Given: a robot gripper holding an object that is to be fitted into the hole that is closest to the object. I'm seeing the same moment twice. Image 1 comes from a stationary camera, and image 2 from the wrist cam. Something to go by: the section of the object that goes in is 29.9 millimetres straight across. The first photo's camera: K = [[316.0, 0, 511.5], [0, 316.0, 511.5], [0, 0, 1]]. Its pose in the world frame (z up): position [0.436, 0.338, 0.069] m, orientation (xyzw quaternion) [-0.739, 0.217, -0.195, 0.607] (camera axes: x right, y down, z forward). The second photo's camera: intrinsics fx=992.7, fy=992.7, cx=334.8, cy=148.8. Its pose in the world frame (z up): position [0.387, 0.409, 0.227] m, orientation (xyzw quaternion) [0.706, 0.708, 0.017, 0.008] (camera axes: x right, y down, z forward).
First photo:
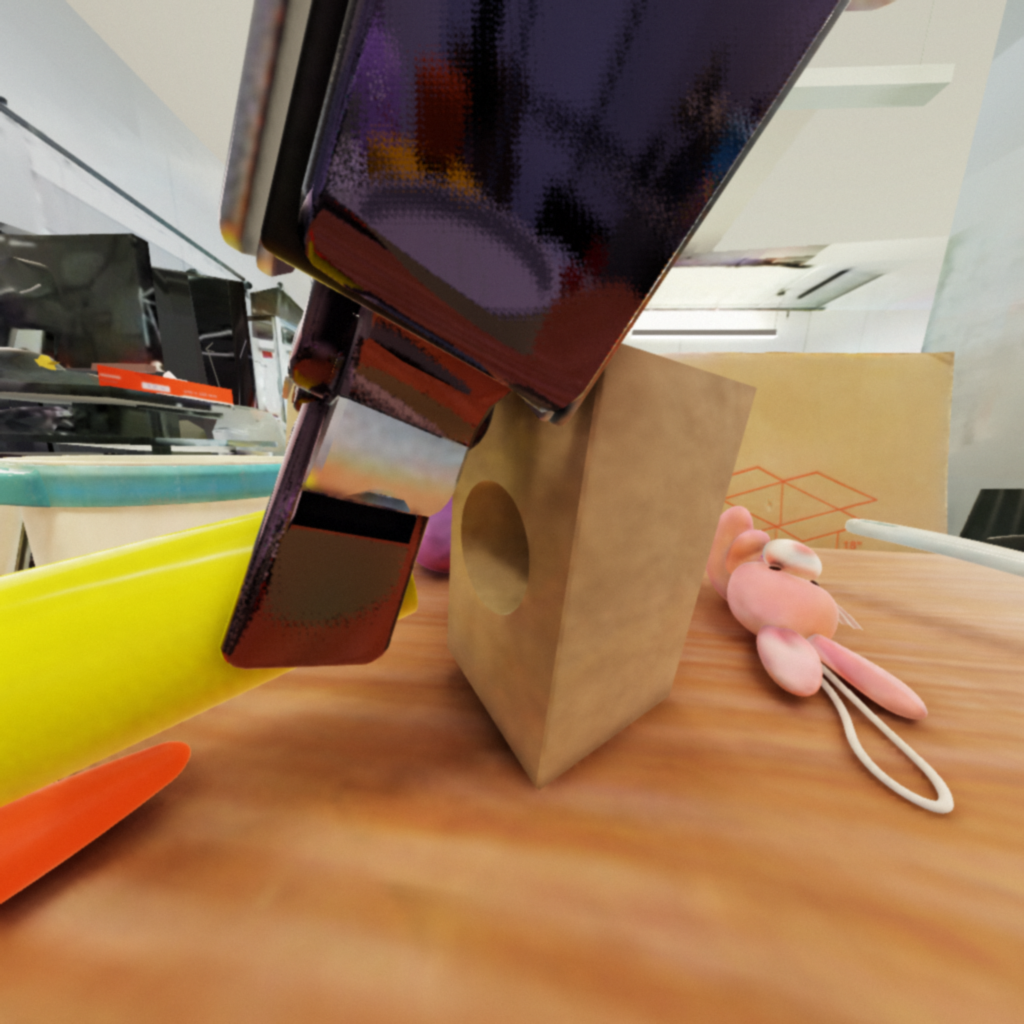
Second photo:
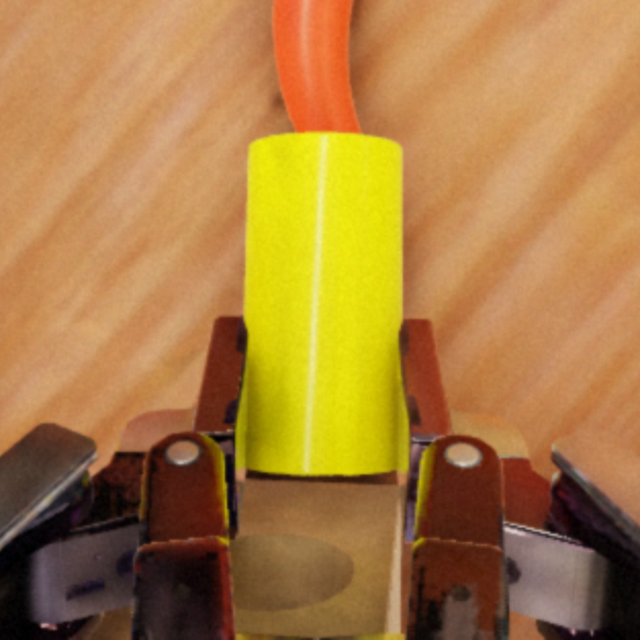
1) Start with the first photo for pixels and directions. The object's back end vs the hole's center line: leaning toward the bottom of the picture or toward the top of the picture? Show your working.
Leading end at (392, 547)
50 mm back along its center line: (46, 669)
If it were straight, that would be at (8, 602)
The difference has a component of 74.9 px toward the bottom of the picture
At about 7.26 px/mm, that's 74.9 / 7.26 = 10.3 mm
Its back end leans asin(10.3 / 50) = 12° that way, so its leading end points toward the top of the picture
So: Down
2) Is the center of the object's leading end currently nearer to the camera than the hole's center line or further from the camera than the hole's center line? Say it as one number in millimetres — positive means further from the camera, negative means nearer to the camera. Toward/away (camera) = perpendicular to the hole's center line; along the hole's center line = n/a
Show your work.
The first photo: leading end at (392, 547), hole at (489, 547)
The second photo: leading end at (321, 465), hole at (270, 569)
Let g be the gap along the axis, d the offset away from the first photo's camera, and s the offset downward in the first photo
s ≈ -3.2 mm
In the first photo it looks 21.2 mm out along the axis: 0.88 g + 0.48 d + 0.01 s = 21.2
In the second photo it looks 9.2 mm across the axis (right is positive): 0.96 d - 0.26 s = 9.2
Solving: g = 19.4 mm, d = 8.7 mm
So: 8.7
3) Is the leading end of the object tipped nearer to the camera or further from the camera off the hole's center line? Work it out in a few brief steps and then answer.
If it were straight, the object would be seen about 78° from end-on
It's seen about 82° from end-on
Its back end leans 82 - 78 = 4° further from the camera, so its leading end points nearer to the camera
So: Nearer
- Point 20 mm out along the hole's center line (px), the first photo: (401, 561)
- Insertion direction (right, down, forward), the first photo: [0.83, -0.08, 0.55]
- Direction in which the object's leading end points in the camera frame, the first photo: [0.82, -0.30, 0.49]
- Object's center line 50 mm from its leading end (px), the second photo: (324, 194)
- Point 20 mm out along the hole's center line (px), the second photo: (270, 461)
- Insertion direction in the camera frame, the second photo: [0.00, 1.00, 0.04]
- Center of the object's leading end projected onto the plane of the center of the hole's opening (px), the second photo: (320, 569)
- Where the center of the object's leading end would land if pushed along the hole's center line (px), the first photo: (471, 536)
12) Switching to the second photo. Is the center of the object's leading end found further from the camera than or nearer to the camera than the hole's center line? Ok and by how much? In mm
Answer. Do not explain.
Nearer, 0.5 mm
